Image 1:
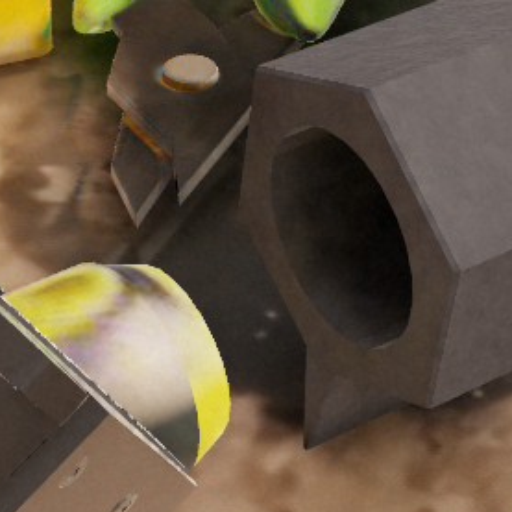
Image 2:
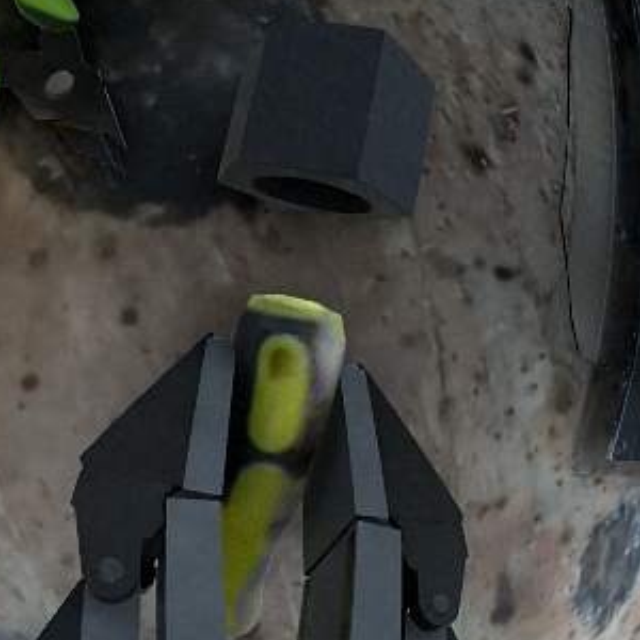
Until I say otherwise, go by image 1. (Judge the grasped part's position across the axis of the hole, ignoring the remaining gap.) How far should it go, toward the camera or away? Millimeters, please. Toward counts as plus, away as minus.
+0.7 mm

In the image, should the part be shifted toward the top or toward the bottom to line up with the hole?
Toward the top

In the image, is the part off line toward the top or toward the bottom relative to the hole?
Toward the bottom

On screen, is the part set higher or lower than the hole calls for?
lower
